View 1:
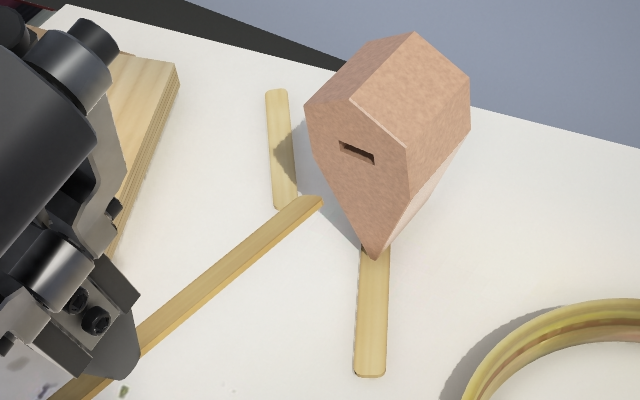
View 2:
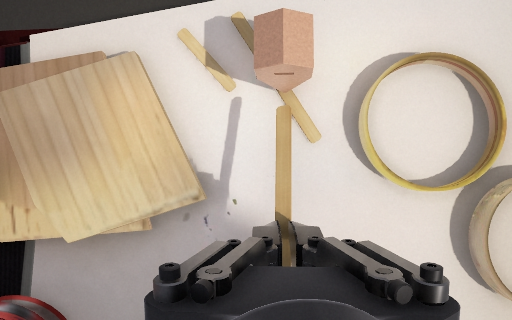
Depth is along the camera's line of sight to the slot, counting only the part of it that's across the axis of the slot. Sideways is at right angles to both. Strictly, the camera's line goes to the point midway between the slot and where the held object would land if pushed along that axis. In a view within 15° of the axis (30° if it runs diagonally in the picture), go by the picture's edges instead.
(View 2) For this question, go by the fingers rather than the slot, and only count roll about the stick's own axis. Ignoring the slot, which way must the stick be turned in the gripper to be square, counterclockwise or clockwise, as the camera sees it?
It must be turned clockwise in the gripper.
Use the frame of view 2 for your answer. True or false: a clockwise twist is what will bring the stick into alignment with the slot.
True
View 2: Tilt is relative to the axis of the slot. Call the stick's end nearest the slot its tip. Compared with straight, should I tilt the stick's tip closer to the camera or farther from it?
Closer to the camera.
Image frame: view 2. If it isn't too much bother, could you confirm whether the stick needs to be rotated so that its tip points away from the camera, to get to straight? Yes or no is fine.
No
